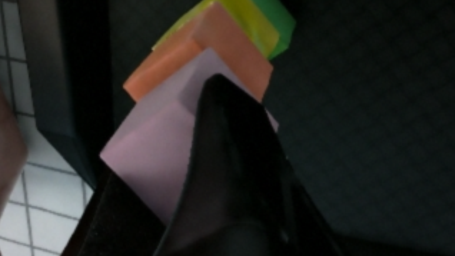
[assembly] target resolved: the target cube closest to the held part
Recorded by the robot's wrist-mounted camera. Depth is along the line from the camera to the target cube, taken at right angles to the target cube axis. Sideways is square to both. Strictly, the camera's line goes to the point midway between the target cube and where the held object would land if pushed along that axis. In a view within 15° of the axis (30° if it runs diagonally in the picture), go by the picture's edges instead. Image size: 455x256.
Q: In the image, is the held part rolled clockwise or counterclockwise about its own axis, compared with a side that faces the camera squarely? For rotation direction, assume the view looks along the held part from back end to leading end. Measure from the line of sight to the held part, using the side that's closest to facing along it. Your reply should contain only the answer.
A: clockwise
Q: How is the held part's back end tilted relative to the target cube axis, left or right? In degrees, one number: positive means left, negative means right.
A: -1
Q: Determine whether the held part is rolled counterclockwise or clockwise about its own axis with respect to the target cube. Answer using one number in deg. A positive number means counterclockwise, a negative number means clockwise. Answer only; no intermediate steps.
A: 1
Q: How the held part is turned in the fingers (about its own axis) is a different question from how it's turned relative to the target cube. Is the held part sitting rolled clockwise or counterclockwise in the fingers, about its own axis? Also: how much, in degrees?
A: 0°
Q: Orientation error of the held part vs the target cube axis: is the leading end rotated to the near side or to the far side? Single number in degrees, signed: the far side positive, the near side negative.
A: 0
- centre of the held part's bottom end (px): (207, 111)
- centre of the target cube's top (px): (187, 100)
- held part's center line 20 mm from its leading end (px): (190, 144)
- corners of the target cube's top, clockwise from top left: (120, 87), (190, 33), (258, 114), (184, 159)
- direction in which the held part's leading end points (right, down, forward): [0.30, -0.42, 0.86]
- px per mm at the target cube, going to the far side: 2.5
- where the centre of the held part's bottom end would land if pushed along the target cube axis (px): (209, 107)
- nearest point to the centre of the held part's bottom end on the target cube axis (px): (184, 103)
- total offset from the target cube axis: 0.0078 m
